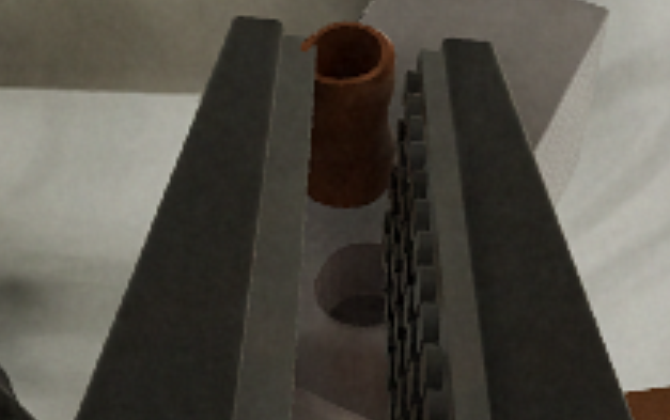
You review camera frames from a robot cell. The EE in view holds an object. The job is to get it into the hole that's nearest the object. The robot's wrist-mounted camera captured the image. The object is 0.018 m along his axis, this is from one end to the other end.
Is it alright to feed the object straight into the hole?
Not yet. Shift the object 2 mm right and 2 mm closer to the camera. Then push it straight in.
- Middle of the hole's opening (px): (367, 283)
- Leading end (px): (348, 179)
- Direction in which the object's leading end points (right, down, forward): [0.04, 0.65, 0.76]
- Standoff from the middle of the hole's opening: 15 mm
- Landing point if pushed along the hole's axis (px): (350, 269)
